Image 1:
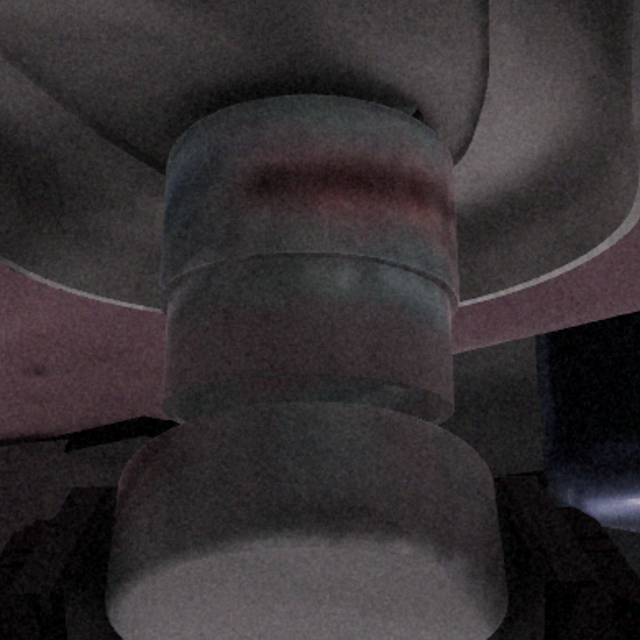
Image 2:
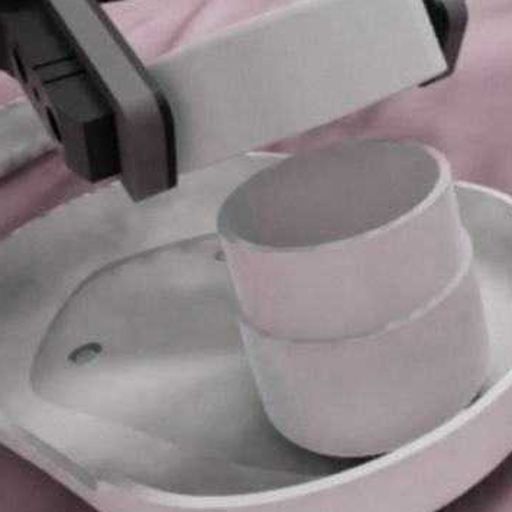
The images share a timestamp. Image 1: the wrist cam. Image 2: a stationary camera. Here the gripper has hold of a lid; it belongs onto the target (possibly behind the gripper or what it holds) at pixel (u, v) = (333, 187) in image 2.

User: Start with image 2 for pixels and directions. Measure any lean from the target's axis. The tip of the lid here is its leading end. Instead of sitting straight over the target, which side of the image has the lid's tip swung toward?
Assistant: Right

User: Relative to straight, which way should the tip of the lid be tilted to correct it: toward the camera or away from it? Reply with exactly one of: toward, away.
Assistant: away

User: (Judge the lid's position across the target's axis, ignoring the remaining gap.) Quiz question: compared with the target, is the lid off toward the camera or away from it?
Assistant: Away from it

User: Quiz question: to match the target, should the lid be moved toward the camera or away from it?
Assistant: Toward it

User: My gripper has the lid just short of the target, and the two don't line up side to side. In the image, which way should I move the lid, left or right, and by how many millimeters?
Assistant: Right, 1.2 mm
